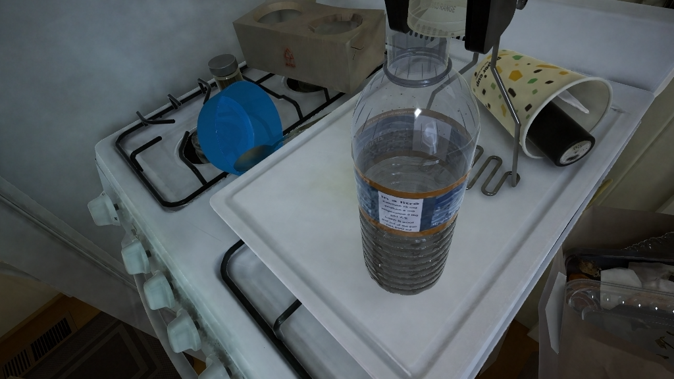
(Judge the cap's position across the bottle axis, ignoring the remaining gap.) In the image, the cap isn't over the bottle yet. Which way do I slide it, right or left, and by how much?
Left, 9.1 mm
